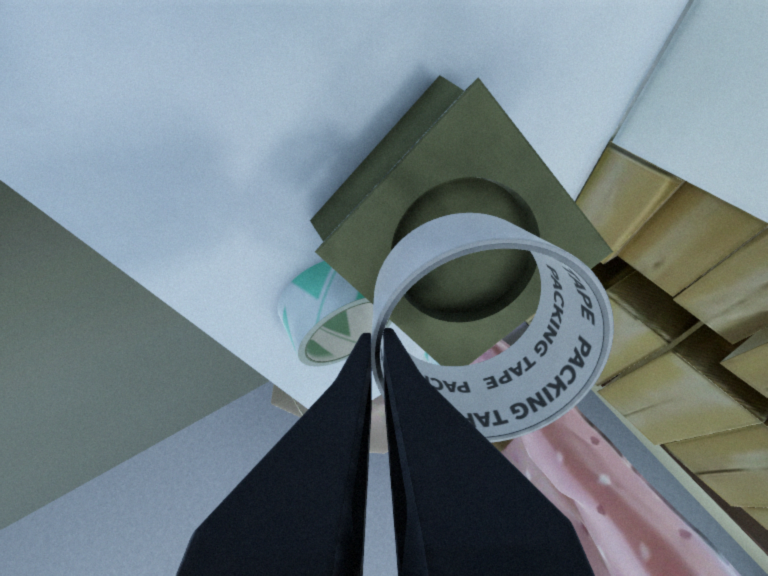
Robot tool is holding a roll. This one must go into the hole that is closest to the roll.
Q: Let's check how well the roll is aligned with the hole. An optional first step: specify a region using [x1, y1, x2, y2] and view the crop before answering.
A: [330, 50, 630, 350]
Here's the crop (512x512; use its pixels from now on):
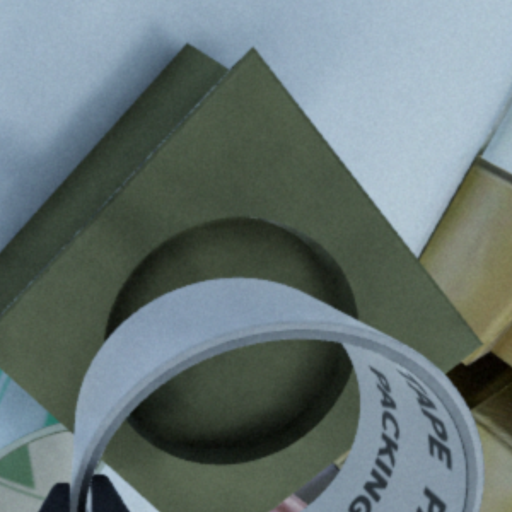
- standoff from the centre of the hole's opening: 33.6 mm
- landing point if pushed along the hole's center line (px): [199, 389]
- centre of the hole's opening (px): [230, 351]
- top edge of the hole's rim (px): [242, 216]
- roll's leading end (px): [222, 426]
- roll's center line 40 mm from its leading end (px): [264, 504]
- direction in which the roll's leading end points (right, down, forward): [0.00, -0.38, 0.92]
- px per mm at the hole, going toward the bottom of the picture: 2.9
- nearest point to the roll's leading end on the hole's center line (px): [259, 382]
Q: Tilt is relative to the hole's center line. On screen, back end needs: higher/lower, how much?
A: Higher, 2°
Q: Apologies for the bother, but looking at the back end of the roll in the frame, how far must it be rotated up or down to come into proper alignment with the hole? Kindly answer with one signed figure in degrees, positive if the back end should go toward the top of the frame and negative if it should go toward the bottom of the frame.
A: +2°
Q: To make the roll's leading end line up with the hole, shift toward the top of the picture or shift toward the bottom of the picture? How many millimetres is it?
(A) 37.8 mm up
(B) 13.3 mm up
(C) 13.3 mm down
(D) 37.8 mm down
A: B
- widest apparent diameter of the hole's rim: 263 px
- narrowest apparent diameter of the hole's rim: 239 px
